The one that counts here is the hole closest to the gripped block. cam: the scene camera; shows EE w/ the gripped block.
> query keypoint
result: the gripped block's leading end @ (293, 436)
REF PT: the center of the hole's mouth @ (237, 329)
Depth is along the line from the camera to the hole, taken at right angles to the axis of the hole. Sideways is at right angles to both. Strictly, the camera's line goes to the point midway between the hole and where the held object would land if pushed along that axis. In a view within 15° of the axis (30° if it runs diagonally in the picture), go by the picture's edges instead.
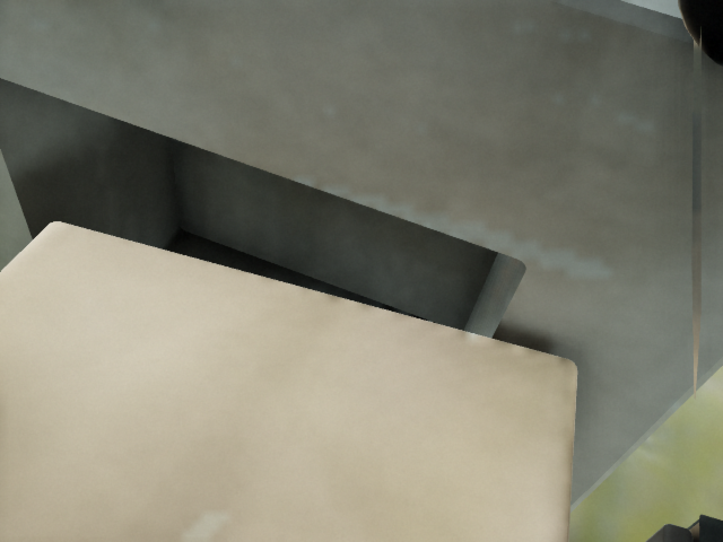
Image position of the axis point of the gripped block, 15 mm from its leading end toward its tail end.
(252, 535)

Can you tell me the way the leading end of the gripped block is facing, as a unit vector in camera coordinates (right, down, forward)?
[0.27, -0.64, 0.72]

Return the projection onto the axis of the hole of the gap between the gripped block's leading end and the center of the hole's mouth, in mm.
7.2 mm

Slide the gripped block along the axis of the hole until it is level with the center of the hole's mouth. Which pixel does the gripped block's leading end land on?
(312, 394)

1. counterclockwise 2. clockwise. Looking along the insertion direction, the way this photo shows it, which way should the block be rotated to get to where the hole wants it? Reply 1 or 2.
2

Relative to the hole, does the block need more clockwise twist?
Yes.

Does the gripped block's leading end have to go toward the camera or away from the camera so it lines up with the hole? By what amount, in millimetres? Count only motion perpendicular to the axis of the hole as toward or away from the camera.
Toward, 6.8 mm

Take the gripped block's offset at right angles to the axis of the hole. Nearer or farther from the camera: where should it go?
nearer

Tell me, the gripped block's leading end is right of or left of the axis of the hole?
Right

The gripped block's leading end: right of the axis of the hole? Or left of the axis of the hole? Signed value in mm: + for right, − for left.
13.6

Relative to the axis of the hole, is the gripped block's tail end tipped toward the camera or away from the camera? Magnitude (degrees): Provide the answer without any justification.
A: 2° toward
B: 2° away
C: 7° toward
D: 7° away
C

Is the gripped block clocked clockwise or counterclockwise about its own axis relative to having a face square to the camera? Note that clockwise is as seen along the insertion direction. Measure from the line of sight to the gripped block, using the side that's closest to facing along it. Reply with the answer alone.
Counterclockwise

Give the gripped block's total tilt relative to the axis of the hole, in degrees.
7°
